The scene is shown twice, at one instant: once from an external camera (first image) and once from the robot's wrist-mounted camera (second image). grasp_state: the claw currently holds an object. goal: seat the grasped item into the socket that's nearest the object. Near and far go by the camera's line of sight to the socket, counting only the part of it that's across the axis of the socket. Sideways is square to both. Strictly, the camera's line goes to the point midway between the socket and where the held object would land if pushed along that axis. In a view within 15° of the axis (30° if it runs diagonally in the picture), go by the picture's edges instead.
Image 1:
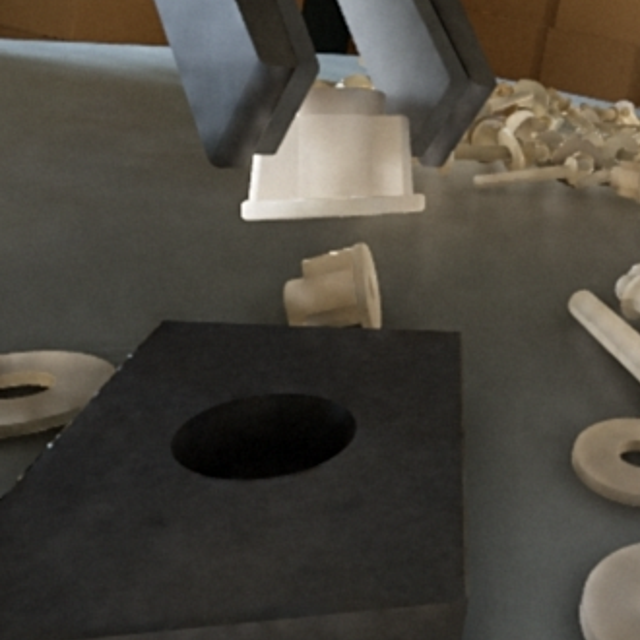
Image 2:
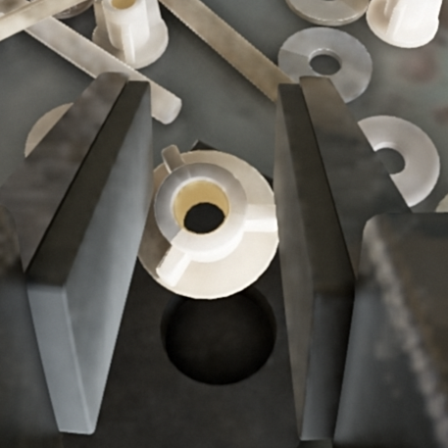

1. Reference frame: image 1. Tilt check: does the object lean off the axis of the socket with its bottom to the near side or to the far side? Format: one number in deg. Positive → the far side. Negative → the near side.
-15
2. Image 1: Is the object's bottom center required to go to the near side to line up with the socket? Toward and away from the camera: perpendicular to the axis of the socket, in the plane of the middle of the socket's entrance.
no
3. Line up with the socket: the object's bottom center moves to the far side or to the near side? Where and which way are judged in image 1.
far side
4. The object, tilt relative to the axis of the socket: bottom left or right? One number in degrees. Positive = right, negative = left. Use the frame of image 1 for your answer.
+7
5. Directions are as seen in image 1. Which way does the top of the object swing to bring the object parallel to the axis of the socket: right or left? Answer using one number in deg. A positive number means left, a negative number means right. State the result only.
-7
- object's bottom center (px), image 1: (338, 214)
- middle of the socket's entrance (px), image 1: (269, 432)
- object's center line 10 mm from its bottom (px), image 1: (339, 147)
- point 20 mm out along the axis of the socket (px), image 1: (289, 311)
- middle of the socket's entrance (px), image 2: (218, 328)
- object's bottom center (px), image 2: (205, 224)
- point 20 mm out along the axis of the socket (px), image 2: (215, 301)
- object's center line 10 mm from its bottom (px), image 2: (203, 215)
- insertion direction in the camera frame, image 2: [-0.05, 0.60, 0.80]
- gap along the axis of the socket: 37.8 mm
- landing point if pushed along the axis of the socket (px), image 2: (212, 295)
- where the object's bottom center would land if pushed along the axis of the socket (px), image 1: (297, 452)
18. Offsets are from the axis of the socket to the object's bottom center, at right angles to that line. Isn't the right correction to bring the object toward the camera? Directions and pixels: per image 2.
Yes
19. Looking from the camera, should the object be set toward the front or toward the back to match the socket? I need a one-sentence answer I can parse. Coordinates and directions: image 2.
It should be set toward the front.
